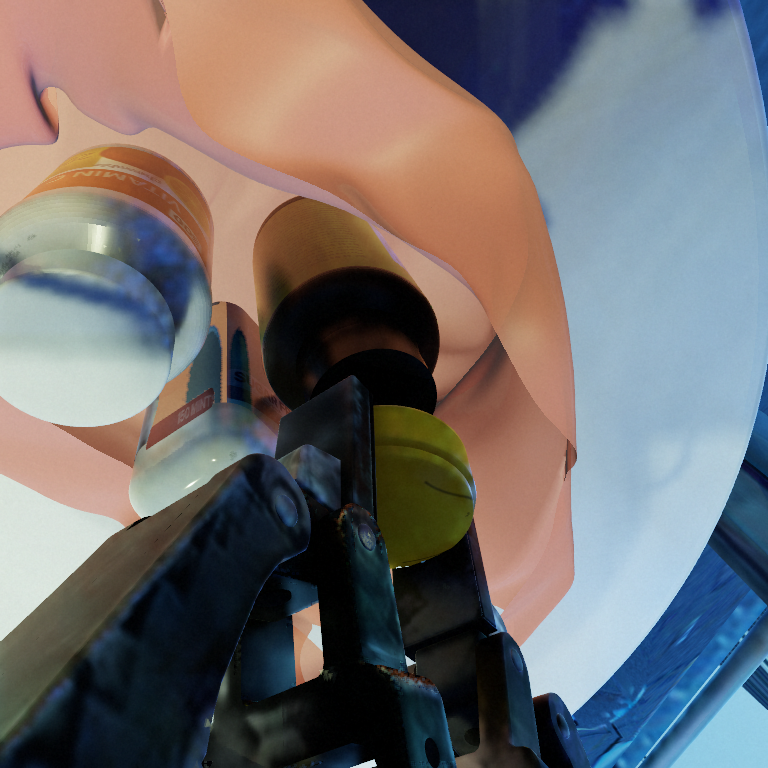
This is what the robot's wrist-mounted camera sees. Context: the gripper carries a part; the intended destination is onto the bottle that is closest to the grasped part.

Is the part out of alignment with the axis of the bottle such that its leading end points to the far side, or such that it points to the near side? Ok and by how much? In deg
Near side, 2°
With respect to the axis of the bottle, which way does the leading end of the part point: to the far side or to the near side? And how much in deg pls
Near side, 2°
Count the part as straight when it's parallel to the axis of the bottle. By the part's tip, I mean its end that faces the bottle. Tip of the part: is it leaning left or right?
Right.
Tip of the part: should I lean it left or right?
Left.
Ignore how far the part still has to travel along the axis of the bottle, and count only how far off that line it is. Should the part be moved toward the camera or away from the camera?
toward the camera
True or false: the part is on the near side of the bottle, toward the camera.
False
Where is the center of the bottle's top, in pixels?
(374, 406)
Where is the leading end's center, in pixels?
(383, 468)
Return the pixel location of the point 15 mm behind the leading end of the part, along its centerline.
(385, 519)
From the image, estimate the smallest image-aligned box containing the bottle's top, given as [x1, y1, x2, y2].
[308, 348, 436, 458]
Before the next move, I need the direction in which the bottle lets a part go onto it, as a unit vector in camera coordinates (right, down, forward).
[-0.23, -0.53, 0.82]
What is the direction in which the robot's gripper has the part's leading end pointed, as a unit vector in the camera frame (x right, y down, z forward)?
[-0.03, -0.62, 0.79]
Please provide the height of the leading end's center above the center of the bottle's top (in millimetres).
9 mm
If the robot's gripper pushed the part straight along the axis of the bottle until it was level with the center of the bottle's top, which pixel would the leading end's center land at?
(375, 445)
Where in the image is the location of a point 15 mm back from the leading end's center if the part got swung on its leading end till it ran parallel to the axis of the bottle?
(399, 513)
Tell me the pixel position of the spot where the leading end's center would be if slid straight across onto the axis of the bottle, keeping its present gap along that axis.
(382, 428)
